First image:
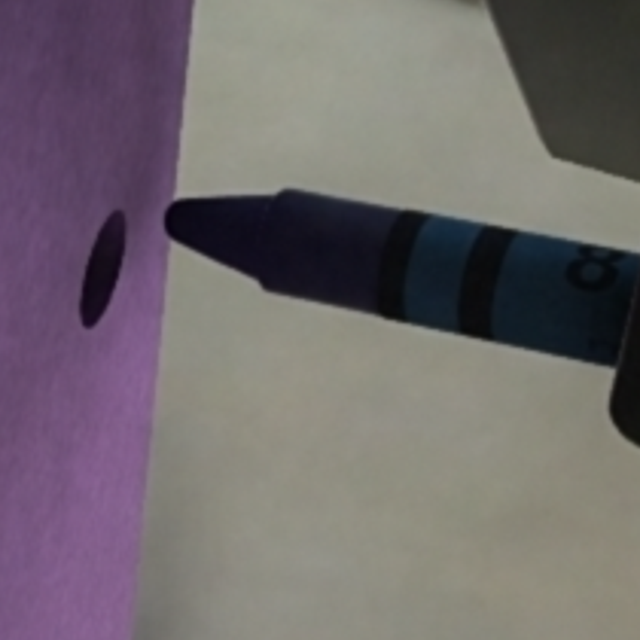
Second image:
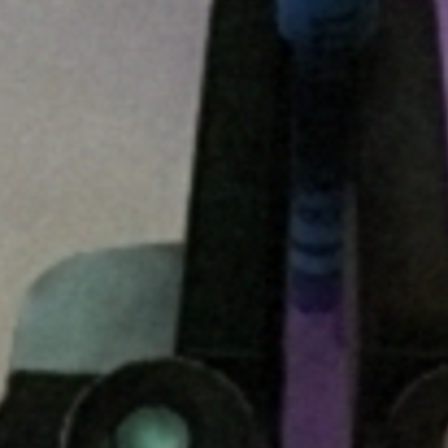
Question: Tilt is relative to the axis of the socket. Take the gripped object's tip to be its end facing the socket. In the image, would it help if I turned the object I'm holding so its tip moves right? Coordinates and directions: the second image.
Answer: Yes

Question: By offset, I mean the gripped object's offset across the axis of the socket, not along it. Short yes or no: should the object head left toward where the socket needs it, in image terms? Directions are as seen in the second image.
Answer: No

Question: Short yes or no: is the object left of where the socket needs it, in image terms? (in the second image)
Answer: Yes

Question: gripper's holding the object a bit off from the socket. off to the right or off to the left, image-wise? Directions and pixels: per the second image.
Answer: to the left

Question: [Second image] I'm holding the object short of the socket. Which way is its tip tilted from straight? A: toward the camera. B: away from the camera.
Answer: B

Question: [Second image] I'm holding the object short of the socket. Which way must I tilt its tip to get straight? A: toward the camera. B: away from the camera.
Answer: A
